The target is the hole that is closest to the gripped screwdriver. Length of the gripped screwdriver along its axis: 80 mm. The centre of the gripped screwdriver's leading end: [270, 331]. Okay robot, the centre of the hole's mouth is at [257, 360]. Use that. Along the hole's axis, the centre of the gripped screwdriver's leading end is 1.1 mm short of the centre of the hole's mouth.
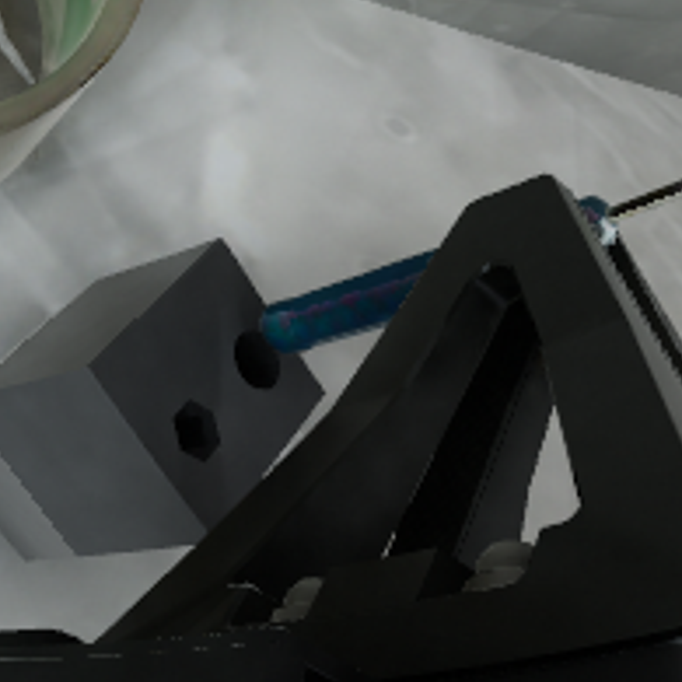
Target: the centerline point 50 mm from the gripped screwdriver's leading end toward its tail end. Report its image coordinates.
[573, 230]
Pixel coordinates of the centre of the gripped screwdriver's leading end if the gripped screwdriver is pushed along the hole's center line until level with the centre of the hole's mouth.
[264, 333]
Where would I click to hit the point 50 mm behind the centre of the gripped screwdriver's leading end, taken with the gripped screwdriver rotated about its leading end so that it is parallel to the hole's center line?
[564, 236]
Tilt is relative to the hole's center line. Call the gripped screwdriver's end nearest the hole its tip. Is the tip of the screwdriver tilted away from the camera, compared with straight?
No
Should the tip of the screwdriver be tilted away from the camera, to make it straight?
Yes
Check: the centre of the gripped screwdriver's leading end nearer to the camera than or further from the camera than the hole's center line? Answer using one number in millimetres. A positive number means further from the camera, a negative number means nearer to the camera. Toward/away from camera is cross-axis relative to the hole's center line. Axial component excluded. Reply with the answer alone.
3.4
